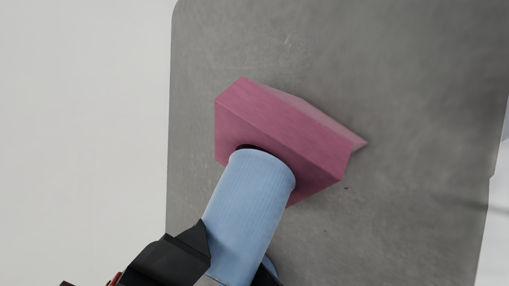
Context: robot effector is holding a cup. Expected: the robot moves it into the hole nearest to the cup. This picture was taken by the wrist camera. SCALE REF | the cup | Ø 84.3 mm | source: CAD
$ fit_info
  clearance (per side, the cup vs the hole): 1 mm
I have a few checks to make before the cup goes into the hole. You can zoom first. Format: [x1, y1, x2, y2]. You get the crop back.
[140, 46, 380, 286]
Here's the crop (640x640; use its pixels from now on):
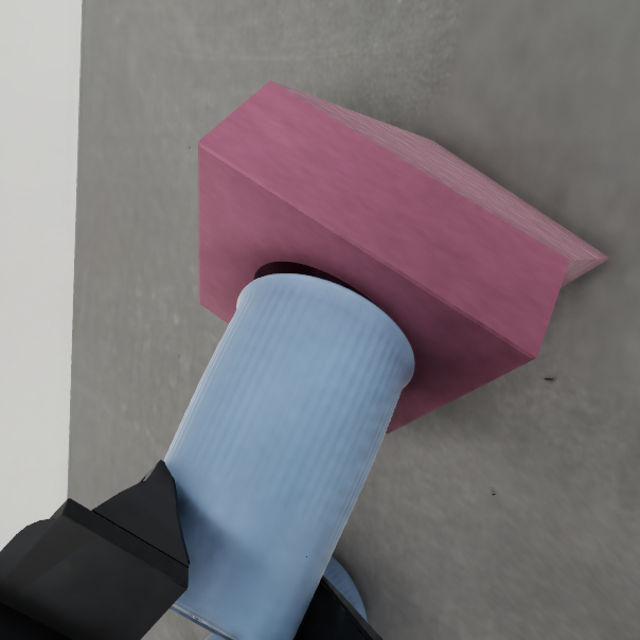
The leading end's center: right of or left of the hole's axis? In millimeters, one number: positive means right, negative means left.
0.4
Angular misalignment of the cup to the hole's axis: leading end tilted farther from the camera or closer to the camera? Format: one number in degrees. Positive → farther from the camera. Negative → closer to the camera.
8
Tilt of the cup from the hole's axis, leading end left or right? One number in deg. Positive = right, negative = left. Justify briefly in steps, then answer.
Leading end at [321, 340]
50 mm back along its center line: [275, 442]
If it were straight, that would be at [257, 437]
The difference has a component of 17.6 px right
At about 2.61 px/mm, that's 17.6 / 2.61 = 6.7 mm
Its back end leans asin(6.7 / 50) = 8° that way, so its leading end points left
Answer: -8
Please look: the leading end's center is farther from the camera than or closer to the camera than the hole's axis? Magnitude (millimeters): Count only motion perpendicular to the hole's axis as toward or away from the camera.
5.5 mm closer
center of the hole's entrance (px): [328, 328]
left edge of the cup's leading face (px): [239, 296]
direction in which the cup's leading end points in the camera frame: [0.37, -0.67, 0.64]
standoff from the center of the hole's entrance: 9.3 mm
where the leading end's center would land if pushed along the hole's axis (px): [331, 324]
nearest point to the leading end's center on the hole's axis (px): [318, 343]
